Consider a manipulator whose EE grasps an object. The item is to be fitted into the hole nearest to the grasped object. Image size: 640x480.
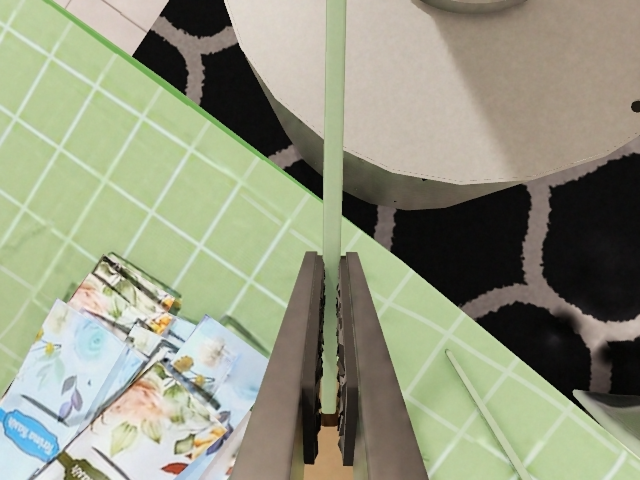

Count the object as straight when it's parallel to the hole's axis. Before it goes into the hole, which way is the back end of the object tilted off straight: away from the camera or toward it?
The back end is tilted 2° away from the camera.

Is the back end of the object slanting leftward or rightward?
It slants rightward.

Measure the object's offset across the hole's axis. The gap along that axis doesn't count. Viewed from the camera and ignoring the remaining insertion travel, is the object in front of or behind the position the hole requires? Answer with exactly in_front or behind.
behind
